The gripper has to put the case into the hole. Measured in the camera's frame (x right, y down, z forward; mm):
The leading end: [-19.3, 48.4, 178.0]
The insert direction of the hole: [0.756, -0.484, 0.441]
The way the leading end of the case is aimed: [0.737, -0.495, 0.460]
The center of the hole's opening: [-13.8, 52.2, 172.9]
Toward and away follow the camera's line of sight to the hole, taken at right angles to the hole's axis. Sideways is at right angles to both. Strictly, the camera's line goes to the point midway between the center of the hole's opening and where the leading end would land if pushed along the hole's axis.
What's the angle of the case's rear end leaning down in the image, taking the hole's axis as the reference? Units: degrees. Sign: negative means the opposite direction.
1
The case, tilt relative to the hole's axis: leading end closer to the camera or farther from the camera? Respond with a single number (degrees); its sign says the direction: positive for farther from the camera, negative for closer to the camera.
1
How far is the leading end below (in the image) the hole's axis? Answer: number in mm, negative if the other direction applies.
-7.1
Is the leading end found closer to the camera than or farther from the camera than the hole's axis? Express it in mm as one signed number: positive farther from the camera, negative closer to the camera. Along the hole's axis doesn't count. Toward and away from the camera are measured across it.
4.4
